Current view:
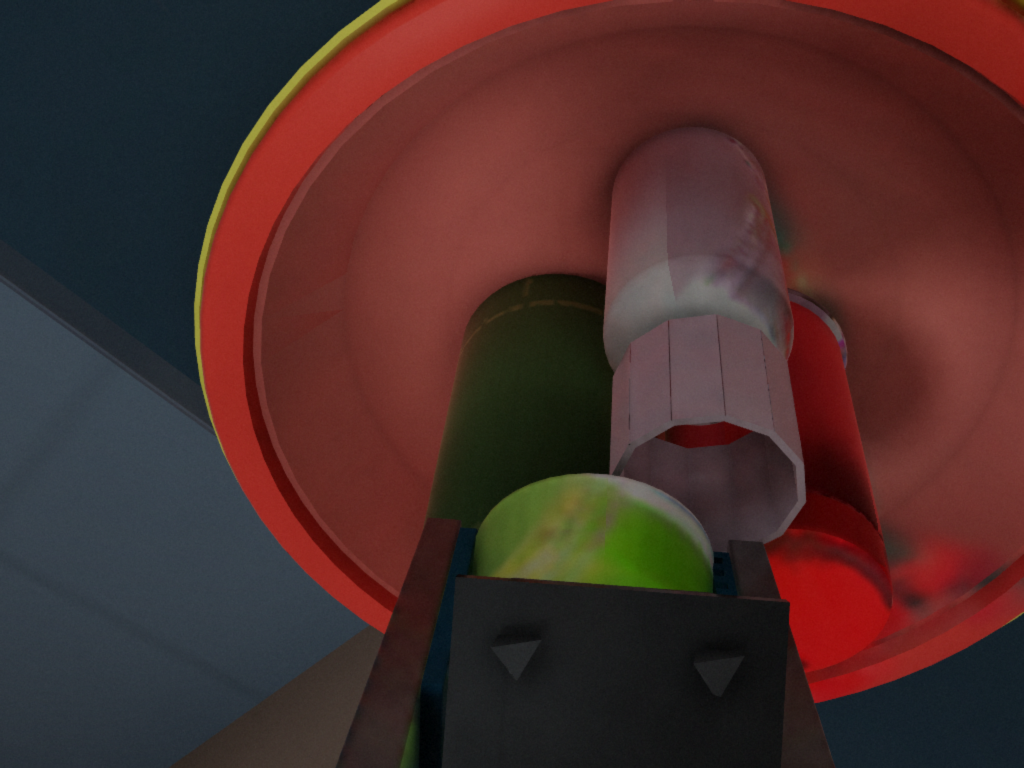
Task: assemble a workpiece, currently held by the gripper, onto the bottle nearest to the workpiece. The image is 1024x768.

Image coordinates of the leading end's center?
(592, 557)
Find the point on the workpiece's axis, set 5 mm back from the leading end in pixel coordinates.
(591, 579)
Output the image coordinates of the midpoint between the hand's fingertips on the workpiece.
(589, 590)
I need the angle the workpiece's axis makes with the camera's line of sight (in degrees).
48
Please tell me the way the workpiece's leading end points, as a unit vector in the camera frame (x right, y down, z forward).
[0.09, -0.63, 0.77]
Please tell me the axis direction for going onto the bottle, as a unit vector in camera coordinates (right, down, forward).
[0.09, -0.61, 0.79]
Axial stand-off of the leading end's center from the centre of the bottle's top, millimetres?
14.5 mm
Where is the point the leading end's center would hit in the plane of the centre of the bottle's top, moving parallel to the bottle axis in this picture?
(595, 499)
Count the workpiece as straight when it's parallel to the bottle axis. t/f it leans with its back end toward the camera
false
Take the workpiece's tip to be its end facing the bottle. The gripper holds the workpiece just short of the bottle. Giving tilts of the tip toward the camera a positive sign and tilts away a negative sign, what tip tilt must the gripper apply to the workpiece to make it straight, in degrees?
-2°
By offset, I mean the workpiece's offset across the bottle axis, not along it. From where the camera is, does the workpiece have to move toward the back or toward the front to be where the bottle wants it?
front
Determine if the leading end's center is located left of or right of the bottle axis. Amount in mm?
19.9 mm left
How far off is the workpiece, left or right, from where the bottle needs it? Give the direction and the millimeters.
19.9 mm left
